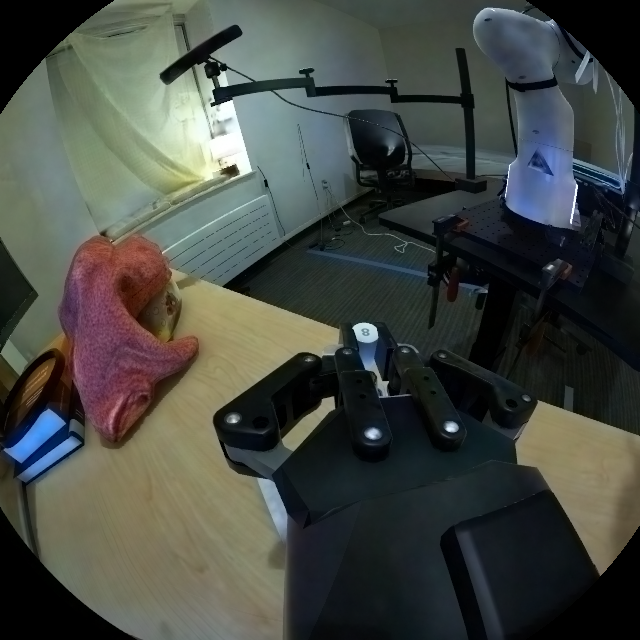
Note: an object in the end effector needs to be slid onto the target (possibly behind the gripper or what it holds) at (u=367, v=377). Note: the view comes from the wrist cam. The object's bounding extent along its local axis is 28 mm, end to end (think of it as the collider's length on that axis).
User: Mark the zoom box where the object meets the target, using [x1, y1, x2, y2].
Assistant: [310, 310, 410, 410]
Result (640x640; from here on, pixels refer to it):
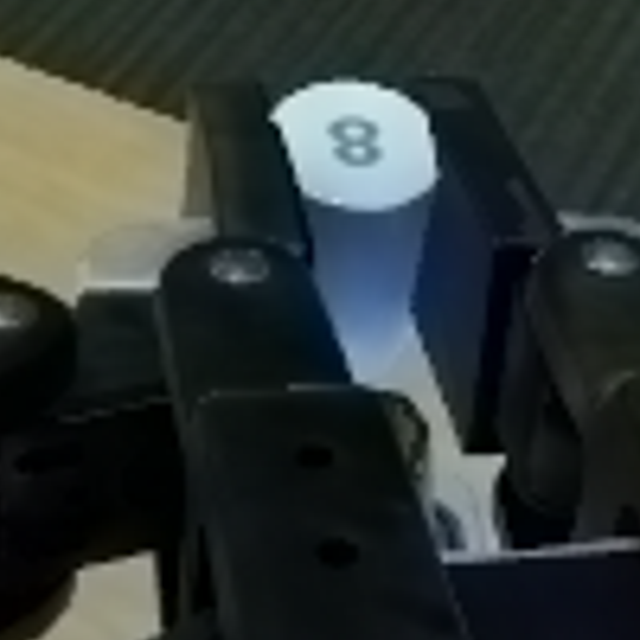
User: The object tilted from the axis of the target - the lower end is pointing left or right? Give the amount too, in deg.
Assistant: 12° left
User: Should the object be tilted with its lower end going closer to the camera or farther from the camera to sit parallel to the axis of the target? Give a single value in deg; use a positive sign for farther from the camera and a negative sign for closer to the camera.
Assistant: -2
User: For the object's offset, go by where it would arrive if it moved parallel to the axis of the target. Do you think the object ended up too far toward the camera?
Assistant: No
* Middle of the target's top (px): [368, 434]
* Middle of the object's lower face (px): [319, 323]
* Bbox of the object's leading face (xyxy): [235, 258, 403, 392]
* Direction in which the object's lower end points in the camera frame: [-0.01, 0.73, 0.69]
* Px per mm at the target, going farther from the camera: 7.4
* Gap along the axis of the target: 15 mm
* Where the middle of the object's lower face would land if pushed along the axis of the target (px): [329, 408]
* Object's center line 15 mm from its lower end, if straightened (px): [308, 227]
